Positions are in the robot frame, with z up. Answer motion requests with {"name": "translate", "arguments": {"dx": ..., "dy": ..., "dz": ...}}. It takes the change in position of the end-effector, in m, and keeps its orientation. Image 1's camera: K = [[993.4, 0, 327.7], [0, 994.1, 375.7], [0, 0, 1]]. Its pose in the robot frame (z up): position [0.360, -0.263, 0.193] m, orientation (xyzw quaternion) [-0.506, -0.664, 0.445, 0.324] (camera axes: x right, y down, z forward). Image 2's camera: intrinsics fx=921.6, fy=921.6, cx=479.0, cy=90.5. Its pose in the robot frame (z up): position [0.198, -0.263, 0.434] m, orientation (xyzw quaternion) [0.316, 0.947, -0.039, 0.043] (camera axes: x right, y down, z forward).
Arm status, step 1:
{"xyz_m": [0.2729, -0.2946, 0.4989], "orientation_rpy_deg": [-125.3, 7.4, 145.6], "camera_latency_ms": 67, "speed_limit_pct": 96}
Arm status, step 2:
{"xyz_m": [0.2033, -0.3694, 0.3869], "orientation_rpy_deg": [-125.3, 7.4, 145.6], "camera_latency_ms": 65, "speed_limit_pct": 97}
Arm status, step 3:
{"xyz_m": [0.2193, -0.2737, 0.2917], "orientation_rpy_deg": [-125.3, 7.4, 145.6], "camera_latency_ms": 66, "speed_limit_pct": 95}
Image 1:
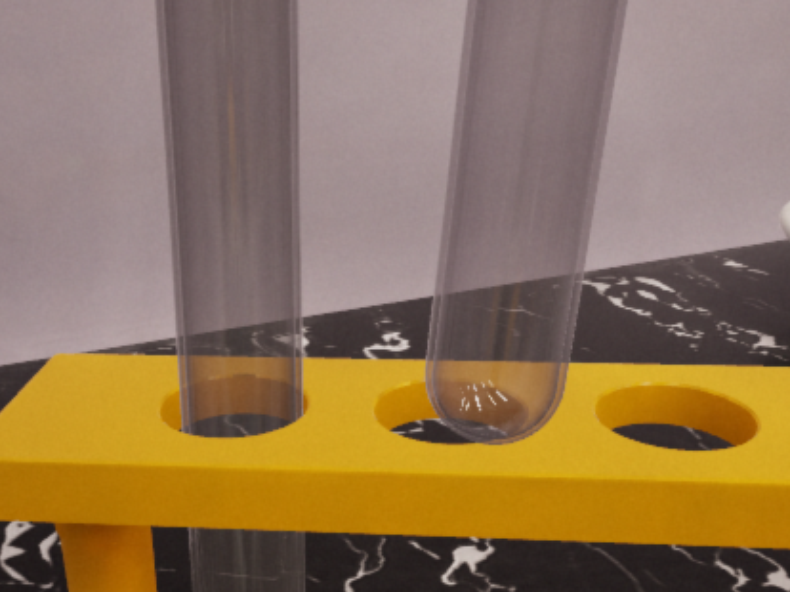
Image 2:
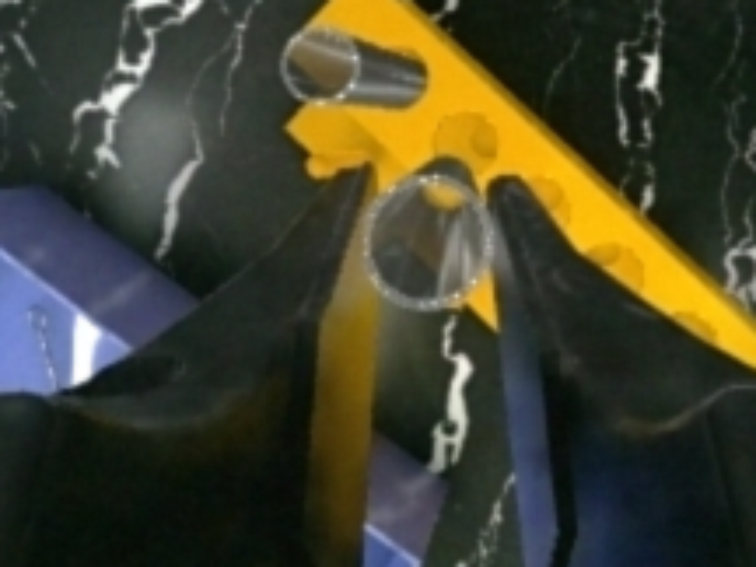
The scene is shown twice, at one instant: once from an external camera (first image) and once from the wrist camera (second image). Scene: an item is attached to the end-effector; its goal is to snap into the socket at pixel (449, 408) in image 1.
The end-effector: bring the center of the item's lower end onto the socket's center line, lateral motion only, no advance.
{"name": "translate", "arguments": {"dx": -0.0125, "dy": -0.0069, "dz": 0.0000}}

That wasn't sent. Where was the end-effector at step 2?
[0.2033, -0.3694, 0.3869]

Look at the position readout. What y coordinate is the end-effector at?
-0.2737

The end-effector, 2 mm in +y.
{"name": "translate", "arguments": {"dx": 0.0000, "dy": 0.0020, "dz": 0.0000}}
